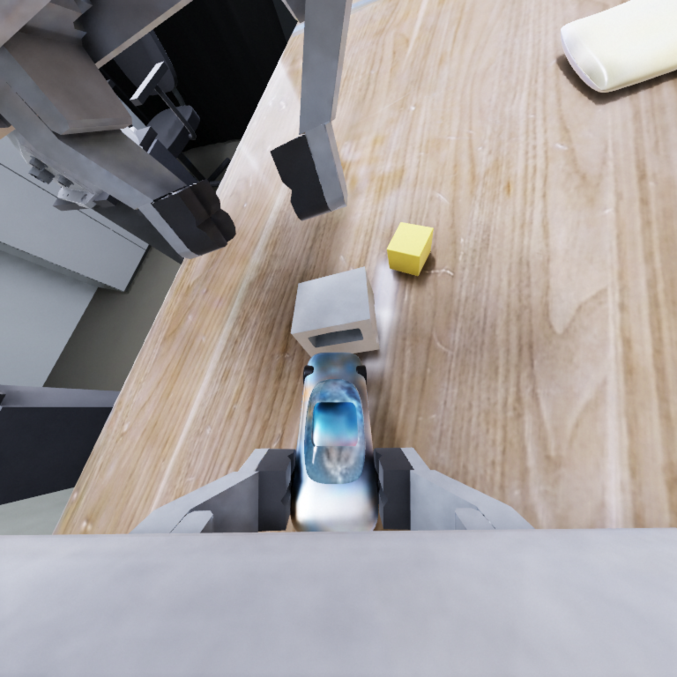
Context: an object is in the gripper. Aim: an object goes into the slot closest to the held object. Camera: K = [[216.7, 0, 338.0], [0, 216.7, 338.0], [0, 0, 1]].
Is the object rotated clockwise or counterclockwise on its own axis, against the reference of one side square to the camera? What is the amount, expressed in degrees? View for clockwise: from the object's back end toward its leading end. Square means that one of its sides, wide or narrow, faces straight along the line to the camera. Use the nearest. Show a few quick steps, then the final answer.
Across its leading end, its midline runs from (316, 352) to (353, 352)
Square to the camera, that would run from (316, 352) to (353, 352)
So it's rolled about 0°
So: 0°

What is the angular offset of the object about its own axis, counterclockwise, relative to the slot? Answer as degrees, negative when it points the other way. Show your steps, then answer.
Across its leading end, its midline runs from (316, 352) to (353, 352)
Matched to the slot, that would run from (318, 356) to (352, 349)
So it's rolled about 18° clockwise
So: -18

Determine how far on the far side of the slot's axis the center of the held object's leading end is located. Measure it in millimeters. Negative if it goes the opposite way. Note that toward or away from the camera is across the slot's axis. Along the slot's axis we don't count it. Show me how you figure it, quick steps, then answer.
Leading end at (335, 352), slot at (335, 338)
Gap along the axis ≈ 13.0 mm
Pushed straight in, it lands at (335, 334)
Its miss has a component of 4.2 px closer to the camera
Scale that way ≈ 0.94 px/mm
Offset = 4.2 / 0.94 = 4.5 mm
So: -4.5

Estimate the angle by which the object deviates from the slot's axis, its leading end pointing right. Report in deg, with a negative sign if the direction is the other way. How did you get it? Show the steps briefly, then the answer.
Leading end at (335, 352)
50 mm back along its center line: (334, 447)
If it were straight, that would be at (333, 451)
The difference has a component of 1.0 px right
At about 2.38 px/mm, that's 1.0 / 2.38 = 0.4 mm
Its back end leans asin(0.4 / 50) = 0° that way
So: 0

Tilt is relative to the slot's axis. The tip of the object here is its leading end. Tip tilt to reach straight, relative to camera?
9° toward the camera.

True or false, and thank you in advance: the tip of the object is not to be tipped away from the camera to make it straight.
True

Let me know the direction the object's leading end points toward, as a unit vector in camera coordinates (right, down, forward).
[-0.01, -0.73, 0.69]

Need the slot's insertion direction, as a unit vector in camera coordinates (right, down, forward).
[0.00, -0.83, 0.56]

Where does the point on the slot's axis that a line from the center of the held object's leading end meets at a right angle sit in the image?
(335, 356)
